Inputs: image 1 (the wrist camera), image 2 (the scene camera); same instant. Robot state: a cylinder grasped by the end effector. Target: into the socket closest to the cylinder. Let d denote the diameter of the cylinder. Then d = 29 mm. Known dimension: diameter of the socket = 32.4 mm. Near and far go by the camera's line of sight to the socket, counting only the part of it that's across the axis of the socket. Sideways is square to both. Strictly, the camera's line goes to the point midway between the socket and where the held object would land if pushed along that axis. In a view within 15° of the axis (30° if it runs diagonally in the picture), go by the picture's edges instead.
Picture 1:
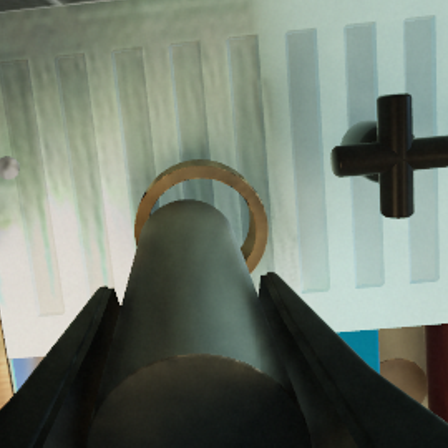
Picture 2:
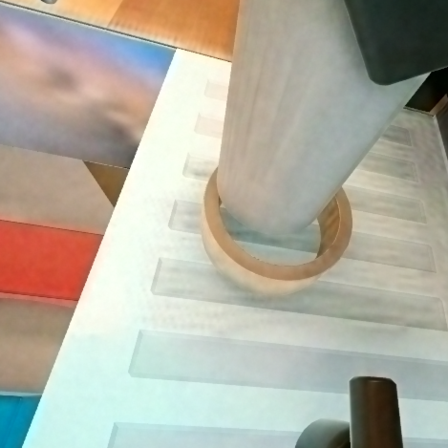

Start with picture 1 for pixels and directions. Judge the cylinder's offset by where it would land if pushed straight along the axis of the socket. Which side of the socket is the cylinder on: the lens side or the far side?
the far side
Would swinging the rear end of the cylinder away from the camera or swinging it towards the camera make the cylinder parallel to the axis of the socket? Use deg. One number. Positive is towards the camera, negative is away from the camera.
1
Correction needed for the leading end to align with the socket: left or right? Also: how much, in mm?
Right, 4.4 mm
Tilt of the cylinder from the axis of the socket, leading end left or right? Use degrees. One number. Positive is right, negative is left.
-1
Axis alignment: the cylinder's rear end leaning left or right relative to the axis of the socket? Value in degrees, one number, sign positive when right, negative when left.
1
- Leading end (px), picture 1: (187, 246)
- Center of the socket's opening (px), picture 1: (201, 232)
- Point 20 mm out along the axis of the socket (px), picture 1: (203, 252)
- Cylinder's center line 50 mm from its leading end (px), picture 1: (191, 322)
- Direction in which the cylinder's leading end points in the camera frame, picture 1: [0.01, -0.18, 0.98]
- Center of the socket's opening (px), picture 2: (282, 205)
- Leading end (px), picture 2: (272, 184)
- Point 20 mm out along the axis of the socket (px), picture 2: (306, 159)
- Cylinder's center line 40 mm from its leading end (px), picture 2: (329, 50)
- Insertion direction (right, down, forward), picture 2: [-0.25, 0.48, 0.84]
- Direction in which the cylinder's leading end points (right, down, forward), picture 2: [-0.24, 0.47, 0.85]
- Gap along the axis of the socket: 1.9 mm
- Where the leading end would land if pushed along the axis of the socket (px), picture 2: (270, 188)
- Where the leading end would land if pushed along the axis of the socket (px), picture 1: (187, 244)
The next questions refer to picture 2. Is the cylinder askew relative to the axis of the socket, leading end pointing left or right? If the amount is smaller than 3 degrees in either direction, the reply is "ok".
ok
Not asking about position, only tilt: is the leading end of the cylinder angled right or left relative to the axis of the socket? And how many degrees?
0 degrees
